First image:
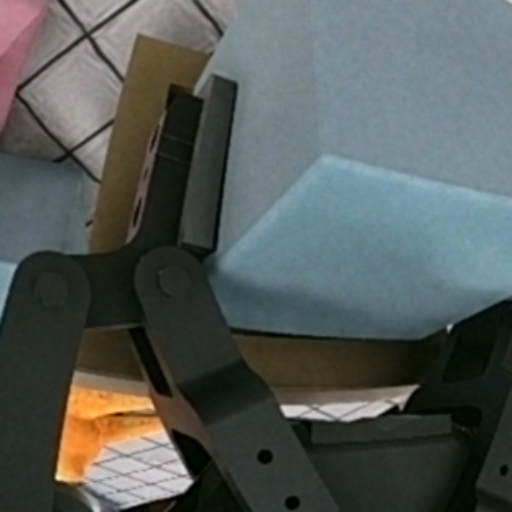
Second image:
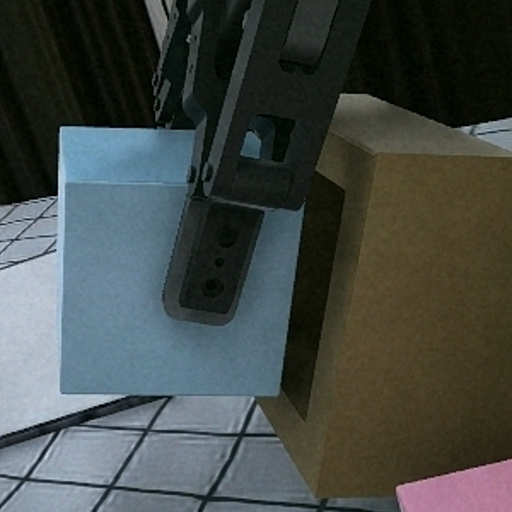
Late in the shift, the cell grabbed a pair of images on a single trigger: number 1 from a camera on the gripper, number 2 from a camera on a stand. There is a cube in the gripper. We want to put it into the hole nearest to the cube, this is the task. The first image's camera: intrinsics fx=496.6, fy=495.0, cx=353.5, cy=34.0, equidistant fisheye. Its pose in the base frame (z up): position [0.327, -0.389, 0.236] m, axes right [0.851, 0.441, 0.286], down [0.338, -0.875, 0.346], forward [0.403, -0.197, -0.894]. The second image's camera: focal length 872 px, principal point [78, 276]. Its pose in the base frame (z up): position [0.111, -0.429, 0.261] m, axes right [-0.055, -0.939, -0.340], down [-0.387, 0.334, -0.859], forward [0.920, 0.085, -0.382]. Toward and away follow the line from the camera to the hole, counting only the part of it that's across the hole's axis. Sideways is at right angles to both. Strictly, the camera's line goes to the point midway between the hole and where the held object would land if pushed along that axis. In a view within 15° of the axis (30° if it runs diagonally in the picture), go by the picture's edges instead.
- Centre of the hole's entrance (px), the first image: [282, 212]
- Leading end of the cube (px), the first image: [299, 217]
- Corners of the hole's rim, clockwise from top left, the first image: [169, 82], [375, 133], [412, 338], [138, 323]
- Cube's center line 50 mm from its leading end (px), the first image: [404, 113]
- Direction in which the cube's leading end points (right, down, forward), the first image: [-0.52, 0.68, 0.51]
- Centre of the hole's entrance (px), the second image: [283, 269]
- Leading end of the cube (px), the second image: [267, 255]
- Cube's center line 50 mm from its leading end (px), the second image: [121, 253]
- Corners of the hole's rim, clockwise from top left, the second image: [264, 135], [346, 190], [305, 424], [239, 325]
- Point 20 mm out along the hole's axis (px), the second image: [226, 268]
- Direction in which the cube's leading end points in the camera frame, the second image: [1.00, 0.01, 0.05]
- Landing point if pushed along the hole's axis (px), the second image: [282, 256]
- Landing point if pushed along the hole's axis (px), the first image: [292, 225]
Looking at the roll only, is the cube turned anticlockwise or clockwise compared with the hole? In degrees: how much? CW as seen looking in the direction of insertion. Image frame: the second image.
Clockwise, 2°
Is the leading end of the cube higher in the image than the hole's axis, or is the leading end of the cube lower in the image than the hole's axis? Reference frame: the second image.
Higher
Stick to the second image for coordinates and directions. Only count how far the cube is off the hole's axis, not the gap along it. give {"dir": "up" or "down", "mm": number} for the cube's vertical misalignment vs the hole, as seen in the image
{"dir": "up", "mm": 4}
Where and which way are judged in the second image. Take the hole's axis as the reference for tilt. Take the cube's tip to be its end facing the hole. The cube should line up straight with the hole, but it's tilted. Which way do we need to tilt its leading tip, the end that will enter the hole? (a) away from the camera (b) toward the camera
a
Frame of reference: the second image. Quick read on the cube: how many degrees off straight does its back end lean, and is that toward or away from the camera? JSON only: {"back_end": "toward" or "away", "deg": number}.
{"back_end": "away", "deg": 4}
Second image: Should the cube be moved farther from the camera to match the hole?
No
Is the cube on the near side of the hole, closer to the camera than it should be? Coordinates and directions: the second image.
No
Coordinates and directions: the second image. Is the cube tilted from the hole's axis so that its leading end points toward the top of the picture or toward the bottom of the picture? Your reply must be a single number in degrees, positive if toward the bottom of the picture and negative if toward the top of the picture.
0
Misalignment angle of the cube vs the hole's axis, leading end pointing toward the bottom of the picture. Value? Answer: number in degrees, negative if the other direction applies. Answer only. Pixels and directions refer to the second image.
0
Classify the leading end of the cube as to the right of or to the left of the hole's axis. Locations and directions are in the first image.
Right
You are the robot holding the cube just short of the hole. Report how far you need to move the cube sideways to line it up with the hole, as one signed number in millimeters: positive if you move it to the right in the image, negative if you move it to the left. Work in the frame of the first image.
-5 mm
